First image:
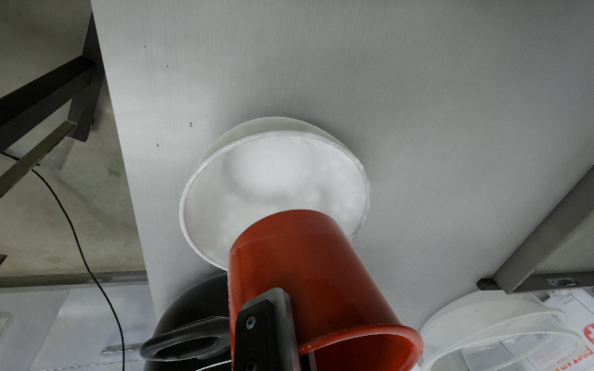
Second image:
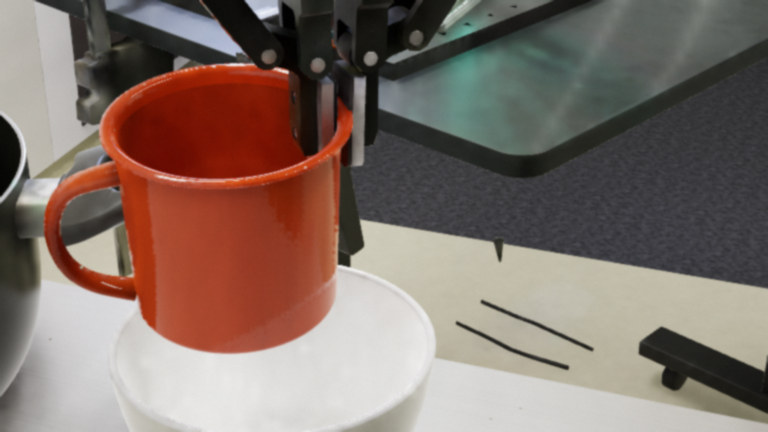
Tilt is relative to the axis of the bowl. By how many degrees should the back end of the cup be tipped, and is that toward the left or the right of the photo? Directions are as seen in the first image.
5°, toward the left.

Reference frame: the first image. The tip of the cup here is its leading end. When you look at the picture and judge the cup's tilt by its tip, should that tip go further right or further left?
The tip should go further right.

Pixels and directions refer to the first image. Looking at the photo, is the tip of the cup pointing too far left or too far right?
It's pointing too far left.

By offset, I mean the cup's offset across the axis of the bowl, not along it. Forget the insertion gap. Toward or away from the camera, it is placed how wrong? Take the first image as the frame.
Too far away from the camera

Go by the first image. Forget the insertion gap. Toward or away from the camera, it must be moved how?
Toward the camera
